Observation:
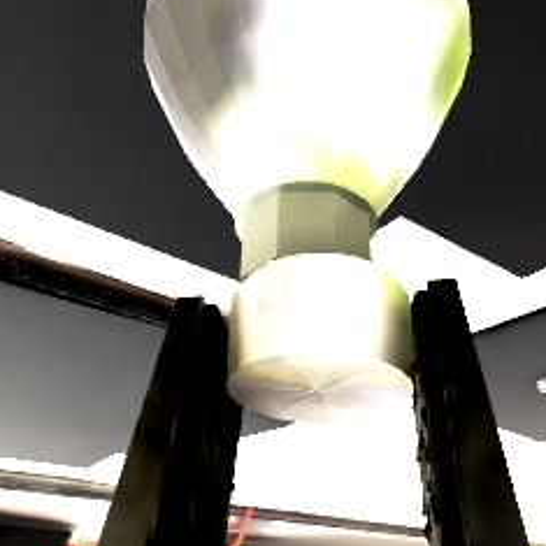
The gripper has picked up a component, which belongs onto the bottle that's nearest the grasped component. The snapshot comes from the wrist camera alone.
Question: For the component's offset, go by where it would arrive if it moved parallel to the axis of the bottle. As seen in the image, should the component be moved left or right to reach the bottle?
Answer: Left
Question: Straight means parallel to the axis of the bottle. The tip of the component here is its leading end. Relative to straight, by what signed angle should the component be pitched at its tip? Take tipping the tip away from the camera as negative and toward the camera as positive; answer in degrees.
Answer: +3°
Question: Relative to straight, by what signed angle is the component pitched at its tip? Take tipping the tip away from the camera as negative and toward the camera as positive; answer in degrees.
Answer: -3°
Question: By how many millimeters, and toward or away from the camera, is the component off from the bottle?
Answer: 3.4 mm toward the camera.
